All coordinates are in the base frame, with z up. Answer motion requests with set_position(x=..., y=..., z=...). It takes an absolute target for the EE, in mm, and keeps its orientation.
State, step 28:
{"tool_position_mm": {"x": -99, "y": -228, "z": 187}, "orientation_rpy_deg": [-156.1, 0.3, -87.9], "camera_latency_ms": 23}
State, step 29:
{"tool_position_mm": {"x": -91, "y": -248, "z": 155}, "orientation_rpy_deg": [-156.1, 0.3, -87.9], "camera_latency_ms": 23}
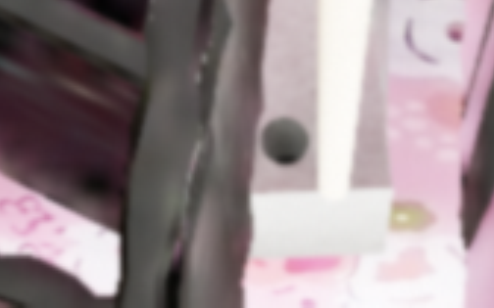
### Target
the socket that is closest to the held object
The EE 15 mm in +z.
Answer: set_position(x=-91, y=-248, z=170)
